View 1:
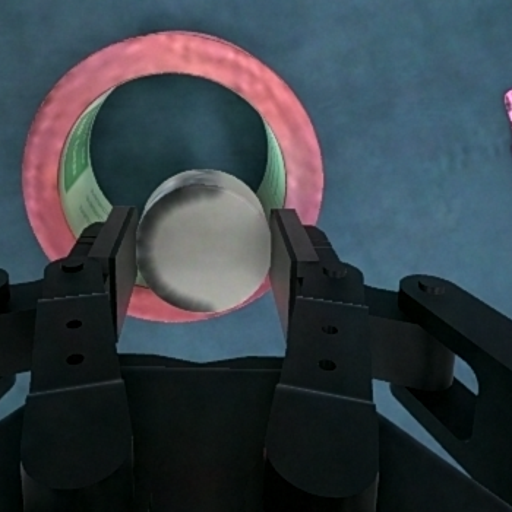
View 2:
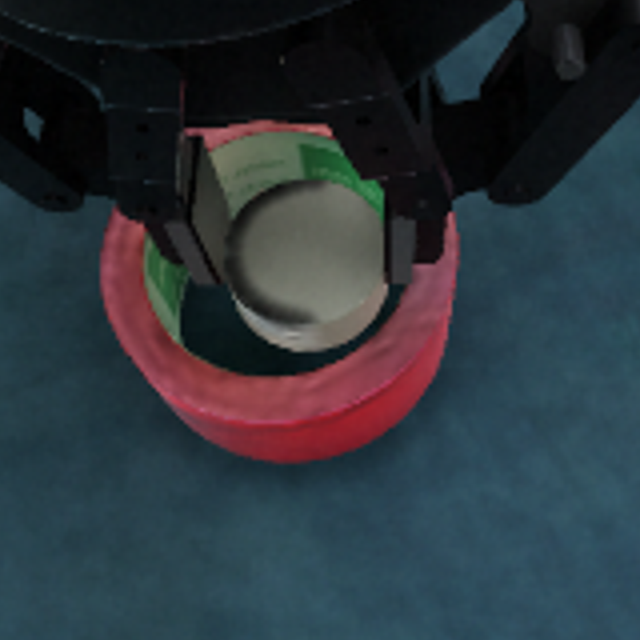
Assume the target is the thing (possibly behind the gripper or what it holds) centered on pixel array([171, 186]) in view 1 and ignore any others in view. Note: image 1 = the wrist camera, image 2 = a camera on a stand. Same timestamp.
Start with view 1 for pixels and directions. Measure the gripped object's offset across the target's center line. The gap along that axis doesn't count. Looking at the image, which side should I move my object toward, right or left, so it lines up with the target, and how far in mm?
Left, 11.7 mm

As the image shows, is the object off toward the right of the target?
Yes

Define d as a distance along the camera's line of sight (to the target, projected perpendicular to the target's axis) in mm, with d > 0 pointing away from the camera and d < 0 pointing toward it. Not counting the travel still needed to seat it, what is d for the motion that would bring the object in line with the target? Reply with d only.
-11.6
